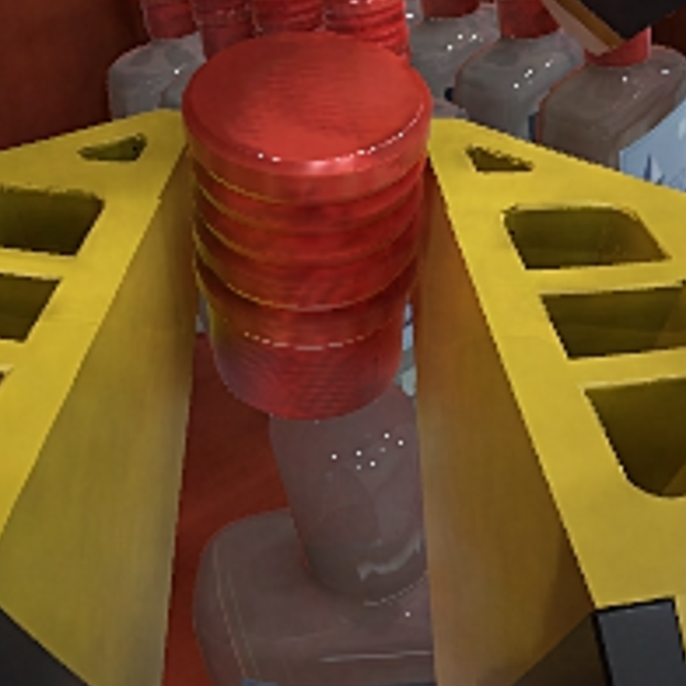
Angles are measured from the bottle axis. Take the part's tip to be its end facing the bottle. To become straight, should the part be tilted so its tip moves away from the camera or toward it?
It should be tilted so its tip moves toward the camera.
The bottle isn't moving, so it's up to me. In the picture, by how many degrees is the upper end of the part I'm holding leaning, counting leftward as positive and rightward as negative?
-7°
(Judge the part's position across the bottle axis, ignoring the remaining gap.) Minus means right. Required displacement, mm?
-2.3 mm
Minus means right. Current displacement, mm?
2.3 mm
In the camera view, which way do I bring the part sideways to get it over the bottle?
To the right
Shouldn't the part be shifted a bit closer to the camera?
No
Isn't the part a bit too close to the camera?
Yes
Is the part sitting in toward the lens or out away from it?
in
